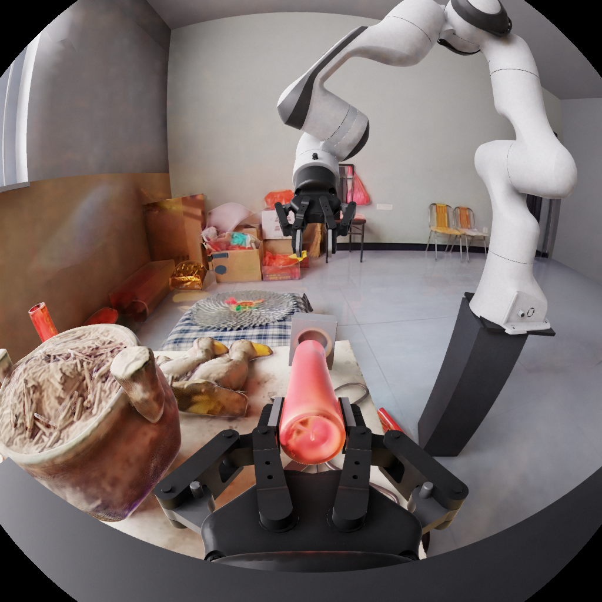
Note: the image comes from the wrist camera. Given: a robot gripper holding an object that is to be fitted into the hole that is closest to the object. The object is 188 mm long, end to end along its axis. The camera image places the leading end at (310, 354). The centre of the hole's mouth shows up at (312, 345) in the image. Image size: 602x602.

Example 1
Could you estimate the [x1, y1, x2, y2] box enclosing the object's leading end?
[295, 339, 325, 367]
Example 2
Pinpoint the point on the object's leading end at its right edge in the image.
(325, 355)
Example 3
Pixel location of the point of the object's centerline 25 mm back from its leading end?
(310, 359)
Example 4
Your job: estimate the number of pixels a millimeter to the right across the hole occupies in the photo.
0.8
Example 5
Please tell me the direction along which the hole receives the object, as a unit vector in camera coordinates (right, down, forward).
[0.07, -0.15, 0.99]
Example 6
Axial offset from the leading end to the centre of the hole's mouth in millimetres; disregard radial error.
Can't tell exactly from this far: probably 0 to 18 mm. A closer look would help.
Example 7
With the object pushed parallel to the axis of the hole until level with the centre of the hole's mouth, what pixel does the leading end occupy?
(310, 352)
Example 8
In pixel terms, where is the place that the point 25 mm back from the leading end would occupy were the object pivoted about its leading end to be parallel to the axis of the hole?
(309, 361)
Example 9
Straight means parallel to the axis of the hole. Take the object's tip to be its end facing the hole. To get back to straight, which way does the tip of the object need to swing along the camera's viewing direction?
Toward the camera
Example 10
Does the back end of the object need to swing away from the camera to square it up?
Yes
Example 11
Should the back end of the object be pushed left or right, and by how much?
Left, 3°
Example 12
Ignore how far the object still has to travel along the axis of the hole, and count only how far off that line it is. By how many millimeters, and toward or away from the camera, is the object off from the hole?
10.6 mm away from the camera.
